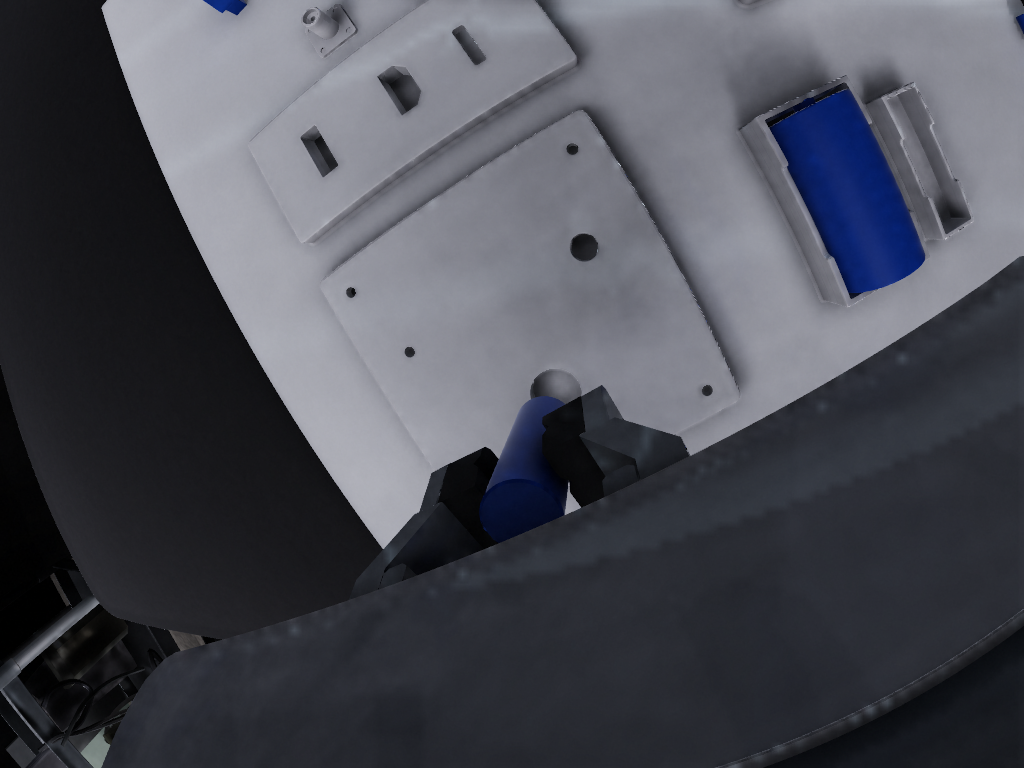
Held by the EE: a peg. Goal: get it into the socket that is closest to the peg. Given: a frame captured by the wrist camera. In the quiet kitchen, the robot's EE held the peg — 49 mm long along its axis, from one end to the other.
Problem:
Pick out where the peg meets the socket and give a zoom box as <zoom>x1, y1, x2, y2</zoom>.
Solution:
<zoom>410, 320, 680, 590</zoom>
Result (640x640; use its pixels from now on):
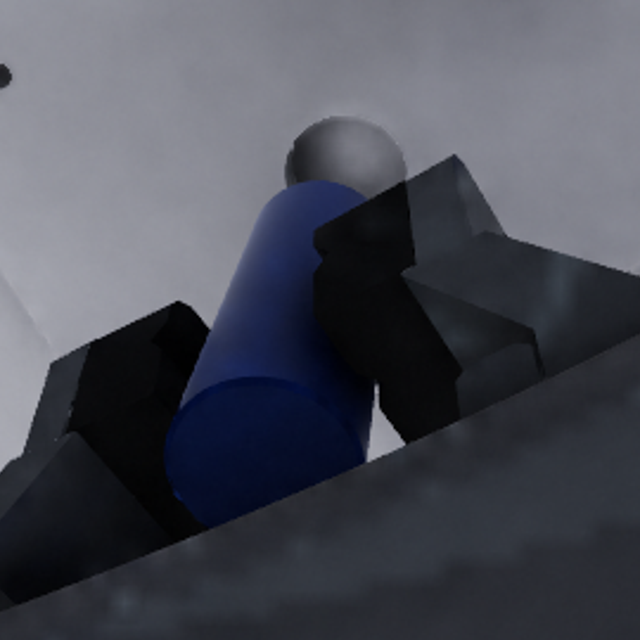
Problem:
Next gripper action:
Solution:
Move the peg 0.7 mm to the right and 1.6 mm further from the camera. Then guide it straight in.
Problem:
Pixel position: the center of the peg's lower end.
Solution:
(321, 245)
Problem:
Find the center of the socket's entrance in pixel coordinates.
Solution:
(345, 175)
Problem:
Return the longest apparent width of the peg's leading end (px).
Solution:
139 px
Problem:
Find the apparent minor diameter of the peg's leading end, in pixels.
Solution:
128 px
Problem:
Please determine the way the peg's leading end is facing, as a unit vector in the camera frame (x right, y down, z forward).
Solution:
[0.15, -0.29, 0.95]
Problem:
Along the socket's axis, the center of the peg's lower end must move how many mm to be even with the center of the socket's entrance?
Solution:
33.8 mm
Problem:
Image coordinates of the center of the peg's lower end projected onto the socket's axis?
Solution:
(323, 259)
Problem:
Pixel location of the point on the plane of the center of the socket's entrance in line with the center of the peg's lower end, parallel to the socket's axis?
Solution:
(343, 163)
